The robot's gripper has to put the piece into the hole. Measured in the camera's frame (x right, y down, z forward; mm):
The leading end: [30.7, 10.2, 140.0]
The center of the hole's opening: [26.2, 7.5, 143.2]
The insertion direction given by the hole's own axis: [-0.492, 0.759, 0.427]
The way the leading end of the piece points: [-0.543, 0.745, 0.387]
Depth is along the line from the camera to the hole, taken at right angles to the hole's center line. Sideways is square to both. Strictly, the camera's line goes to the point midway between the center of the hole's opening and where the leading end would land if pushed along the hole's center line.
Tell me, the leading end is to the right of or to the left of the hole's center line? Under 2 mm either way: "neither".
Right
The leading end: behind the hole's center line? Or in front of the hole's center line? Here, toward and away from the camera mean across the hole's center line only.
In front
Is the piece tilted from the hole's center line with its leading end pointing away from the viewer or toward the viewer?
Toward
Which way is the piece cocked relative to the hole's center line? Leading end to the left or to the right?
Left
